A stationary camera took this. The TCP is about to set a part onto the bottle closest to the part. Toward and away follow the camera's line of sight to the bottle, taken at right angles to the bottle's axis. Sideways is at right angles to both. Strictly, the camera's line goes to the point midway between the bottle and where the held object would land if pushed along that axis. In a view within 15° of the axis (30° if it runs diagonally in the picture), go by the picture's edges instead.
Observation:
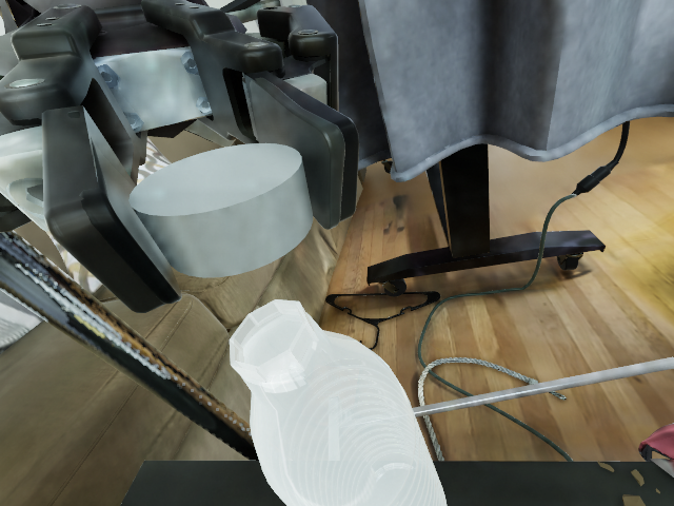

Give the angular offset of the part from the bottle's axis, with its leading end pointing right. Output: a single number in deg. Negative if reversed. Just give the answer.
-8
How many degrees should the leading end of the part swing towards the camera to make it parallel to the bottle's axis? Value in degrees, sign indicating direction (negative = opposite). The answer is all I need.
10
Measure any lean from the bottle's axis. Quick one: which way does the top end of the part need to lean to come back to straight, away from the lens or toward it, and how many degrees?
Away from the lens, 10°
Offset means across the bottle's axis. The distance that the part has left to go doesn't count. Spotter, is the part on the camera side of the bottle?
Yes
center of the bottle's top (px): (267, 331)
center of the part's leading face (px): (242, 227)
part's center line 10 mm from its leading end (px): (224, 182)
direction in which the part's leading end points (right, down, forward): [0.11, 0.77, 0.63]
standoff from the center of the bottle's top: 33 mm
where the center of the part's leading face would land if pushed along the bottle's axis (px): (304, 325)
